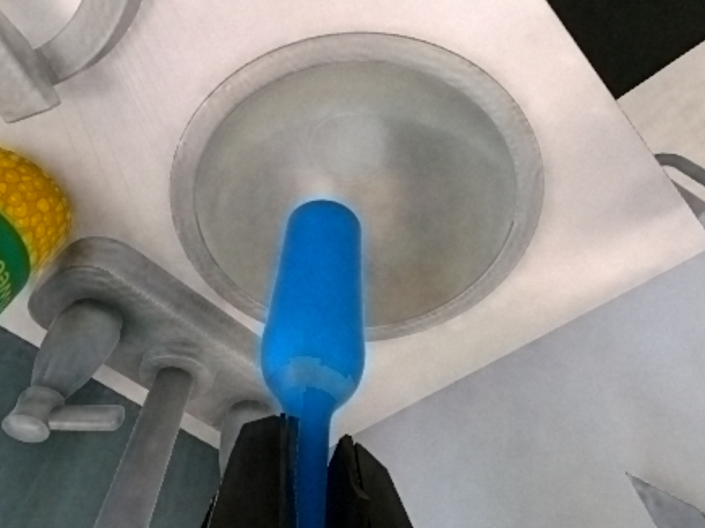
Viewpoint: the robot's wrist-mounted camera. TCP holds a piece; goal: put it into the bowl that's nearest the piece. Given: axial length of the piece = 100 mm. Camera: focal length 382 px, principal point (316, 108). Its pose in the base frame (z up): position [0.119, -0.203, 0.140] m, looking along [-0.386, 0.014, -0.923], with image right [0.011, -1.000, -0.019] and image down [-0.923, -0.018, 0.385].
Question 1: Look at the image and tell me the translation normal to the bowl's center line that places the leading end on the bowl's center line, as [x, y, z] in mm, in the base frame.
[-0.4, -13.3, 0.0]
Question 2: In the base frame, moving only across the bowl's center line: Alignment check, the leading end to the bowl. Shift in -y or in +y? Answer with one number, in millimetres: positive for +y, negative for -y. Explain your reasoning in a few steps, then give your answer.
Move right ≈ 13.2 mm, along [0.08, -1.00, 0.00]
Move away from the camera ≈ 1.5 mm, along [-1.00, -0.08, 0.00]
y: 13.2 × -1.0 + 1.5 × -0.08 = -13.3 mm
So: -13.3
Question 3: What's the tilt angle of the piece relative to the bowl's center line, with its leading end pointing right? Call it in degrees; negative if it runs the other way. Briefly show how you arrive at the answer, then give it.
Leading end at (324, 226)
50 mm back along its center line: (313, 341)
If it were straight, that would be at (324, 335)
The difference has a component of 11.2 px left
At about 3.24 px/mm, that's 11.2 / 3.24 = 3.5 mm
Its back end leans asin(3.5 / 50) = 4° that way, so its leading end points right
So: 4
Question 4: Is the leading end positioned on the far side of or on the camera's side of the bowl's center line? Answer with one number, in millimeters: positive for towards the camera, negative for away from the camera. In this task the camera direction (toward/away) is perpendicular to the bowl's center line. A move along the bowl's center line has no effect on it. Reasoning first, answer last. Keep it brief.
Leading end at (324, 226), bowl at (354, 217)
Gap along the axis ≈ 6.7 mm
Pushed straight in, it lands at (324, 215)
Its miss has a component of 2.7 px towards the camera
Scale that way ≈ 1.84 px/mm
Offset = 2.7 / 1.84 = 1.5 mm
So: 1.5
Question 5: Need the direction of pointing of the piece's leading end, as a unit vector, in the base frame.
[0.06, -0.06, -1.00]
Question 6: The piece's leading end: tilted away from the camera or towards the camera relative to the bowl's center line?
towards
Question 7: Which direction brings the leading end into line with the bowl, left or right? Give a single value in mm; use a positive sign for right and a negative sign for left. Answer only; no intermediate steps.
13.2
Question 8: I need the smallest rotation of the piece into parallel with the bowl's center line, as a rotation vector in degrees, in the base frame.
[4, 4, 0]
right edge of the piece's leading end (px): (360, 226)
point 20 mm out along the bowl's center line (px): (357, 250)
